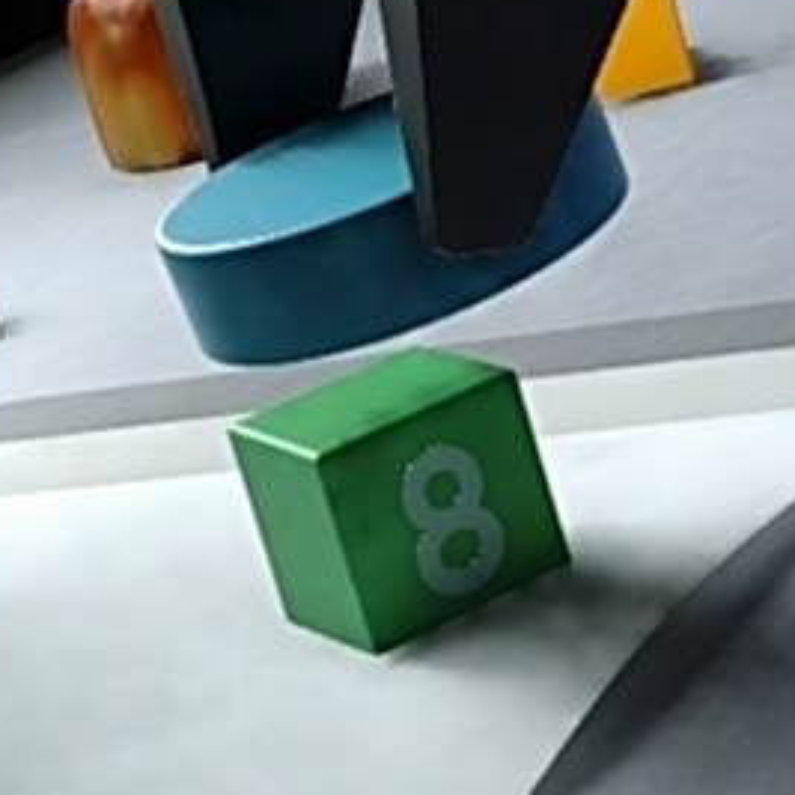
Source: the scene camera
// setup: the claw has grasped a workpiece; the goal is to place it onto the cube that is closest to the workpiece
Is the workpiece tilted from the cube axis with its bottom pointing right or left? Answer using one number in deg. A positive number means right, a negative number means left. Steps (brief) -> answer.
Bottom at (416, 264)
10 mm back along its center line: (384, 183)
If it were straight, that would be at (391, 180)
The difference has a component of 7.0 px left
At about 9.0 px/mm, that's 7.0 / 9.0 = 0.8 mm
Its back end leans asin(0.8 / 10) = 5° that way, so its bottom points right
Answer: 5

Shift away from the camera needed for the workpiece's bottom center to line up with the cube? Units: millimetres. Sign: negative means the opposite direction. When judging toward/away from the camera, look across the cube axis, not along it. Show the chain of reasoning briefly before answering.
Bottom at (416, 264), cube at (367, 396)
Gap along the axis ≈ 16.6 mm
Pushed straight on, it lands at (458, 401)
Its miss has a component of 31.8 px toward the camera
Scale that way ≈ 2.37 px/mm
Offset = 31.8 / 2.37 = 13.4 mm
Answer: 13.4

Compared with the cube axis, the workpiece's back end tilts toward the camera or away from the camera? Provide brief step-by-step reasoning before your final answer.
If it were straight, the workpiece would be seen about 77° from end-on
It's seen about 75° from end-on
Its back end leans 77 - 75 = 2° toward the camera, so its bottom points away from the camera
Answer: toward

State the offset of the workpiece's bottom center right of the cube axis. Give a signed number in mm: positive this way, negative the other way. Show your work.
Bottom at (416, 264), cube at (367, 396)
Gap along the axis ≈ 16.6 mm
Pushed straight on, it lands at (458, 401)
Its miss has a component of 85.0 px right
Scale that way ≈ 8.75 px/mm
Offset = 85.0 / 8.75 = 9.7 mm
Answer: 9.7
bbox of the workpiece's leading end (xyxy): [201, 166, 632, 370]
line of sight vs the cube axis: 75°
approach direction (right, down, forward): [0.27, 0.95, 0.18]
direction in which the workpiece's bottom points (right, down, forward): [0.34, 0.92, 0.21]
